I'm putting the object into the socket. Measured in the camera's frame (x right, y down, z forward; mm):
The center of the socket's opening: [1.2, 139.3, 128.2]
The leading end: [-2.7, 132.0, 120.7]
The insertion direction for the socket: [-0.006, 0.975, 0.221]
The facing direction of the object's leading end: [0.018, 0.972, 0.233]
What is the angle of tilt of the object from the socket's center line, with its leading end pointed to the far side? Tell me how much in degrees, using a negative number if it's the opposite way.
1

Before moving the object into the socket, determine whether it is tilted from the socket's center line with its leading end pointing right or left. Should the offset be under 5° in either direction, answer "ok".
ok

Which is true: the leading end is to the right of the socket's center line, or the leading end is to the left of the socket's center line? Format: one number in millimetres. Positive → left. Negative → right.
4.0

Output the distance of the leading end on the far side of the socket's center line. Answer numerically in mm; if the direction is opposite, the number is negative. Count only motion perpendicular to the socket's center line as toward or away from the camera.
-5.8
